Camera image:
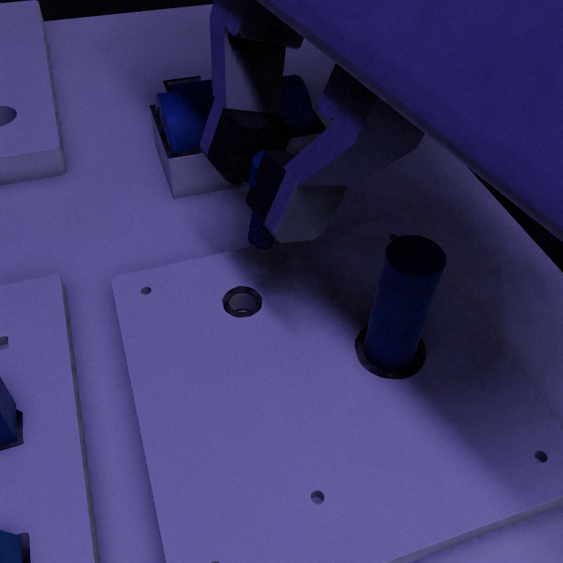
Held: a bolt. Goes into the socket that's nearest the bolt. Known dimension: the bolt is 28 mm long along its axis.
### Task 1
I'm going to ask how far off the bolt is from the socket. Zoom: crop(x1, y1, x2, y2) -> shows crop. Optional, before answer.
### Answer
crop(200, 170, 350, 320)
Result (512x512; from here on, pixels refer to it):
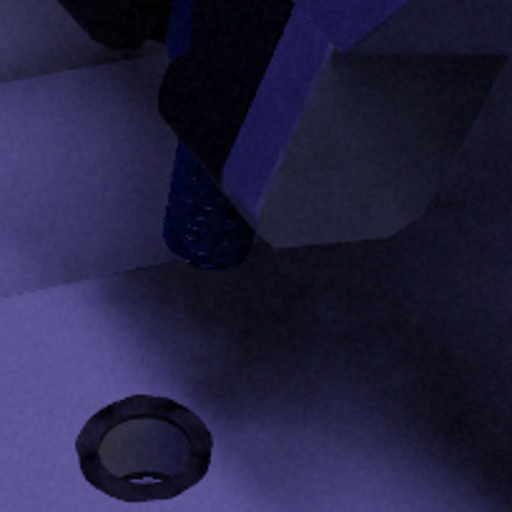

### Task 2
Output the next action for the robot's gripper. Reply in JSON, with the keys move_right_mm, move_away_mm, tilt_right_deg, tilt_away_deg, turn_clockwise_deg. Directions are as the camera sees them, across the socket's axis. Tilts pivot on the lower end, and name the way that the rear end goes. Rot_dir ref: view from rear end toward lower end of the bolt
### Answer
{"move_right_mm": -5.8, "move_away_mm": -3.5, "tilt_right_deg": -8, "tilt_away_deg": -2, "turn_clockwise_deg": 0}
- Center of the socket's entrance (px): (144, 447)
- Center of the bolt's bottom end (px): (206, 241)
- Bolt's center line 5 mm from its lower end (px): (215, 198)
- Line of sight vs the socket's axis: 41 degrees

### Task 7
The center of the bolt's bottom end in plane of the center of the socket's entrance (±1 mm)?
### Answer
No
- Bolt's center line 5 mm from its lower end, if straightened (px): (207, 199)
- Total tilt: 8 degrees
